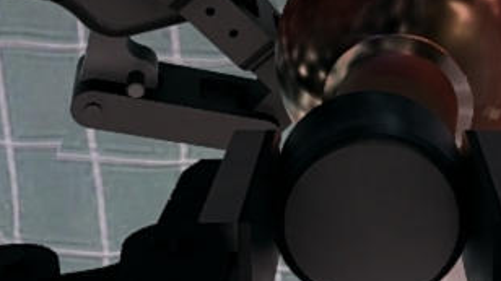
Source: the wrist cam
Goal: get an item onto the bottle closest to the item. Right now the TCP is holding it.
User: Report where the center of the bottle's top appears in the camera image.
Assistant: (389, 136)

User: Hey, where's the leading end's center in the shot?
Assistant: (369, 176)

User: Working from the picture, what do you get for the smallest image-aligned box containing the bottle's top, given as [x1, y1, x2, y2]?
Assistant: [324, 75, 455, 195]

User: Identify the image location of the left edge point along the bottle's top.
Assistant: (325, 119)

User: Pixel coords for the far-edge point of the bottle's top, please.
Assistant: (374, 193)

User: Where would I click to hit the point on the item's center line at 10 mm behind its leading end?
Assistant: (370, 204)

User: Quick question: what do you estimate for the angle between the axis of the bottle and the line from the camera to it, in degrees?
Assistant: 25

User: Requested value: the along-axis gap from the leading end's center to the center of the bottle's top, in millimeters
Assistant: 25.0

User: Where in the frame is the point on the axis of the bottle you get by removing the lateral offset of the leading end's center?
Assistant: (373, 198)

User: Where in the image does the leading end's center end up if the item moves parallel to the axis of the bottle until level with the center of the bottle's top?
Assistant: (386, 117)

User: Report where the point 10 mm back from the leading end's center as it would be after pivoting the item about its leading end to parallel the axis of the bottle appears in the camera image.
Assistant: (361, 205)

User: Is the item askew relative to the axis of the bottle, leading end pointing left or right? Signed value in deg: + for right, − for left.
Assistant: -7

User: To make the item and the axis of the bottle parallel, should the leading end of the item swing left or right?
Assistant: right

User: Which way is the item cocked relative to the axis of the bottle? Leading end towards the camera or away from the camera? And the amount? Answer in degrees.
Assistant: 3° away

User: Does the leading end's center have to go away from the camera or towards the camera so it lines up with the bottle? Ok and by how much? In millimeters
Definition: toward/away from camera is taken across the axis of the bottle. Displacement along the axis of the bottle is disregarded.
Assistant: 3.8 mm away

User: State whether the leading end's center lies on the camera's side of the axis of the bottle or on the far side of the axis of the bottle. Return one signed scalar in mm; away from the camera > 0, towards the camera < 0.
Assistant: -3.8
